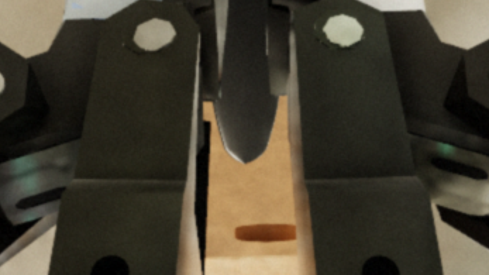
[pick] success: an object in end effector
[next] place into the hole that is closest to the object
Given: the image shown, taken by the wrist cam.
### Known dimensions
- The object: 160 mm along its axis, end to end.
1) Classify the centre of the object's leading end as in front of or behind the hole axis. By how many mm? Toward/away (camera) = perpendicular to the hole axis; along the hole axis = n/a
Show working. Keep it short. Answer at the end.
Leading end at [245, 159], hole at [268, 232]
Gap along the axis ≈ 30.5 mm
Pushed straight in, it lands at [249, 262]
Its miss has a component of 29.7 px toward the viewer
Scale that way ≈ 3.7 px/mm
Offset = 29.7 / 3.7 = 8.0 mm
Answer: in front, 8.0 mm
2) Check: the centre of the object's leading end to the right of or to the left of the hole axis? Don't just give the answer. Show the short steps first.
Leading end at [245, 159], hole at [268, 232]
Gap along the axis ≈ 30.5 mm
Pushed straight in, it lands at [249, 262]
Its miss has a component of 20.0 px to the left
Scale that way ≈ 4.61 px/mm
Offset = 20.0 / 4.61 = 4.3 mm
Answer: left
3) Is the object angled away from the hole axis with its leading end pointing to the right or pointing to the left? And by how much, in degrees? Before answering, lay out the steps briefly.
Leading end at [245, 159]
30 mm back along its center line: [243, 36]
If it were straight, that would be at [240, 36]
The difference has a component of 3.3 px to the right
At about 5.65 px/mm, that's 3.3 / 5.65 = 0.6 mm
Its back end leans asin(0.6 / 30) = 1° that way, so its leading end points to the left
Answer: left, 1°
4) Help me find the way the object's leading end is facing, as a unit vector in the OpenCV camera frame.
[0.02, 0.84, 0.55]
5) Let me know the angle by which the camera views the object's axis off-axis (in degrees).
45°
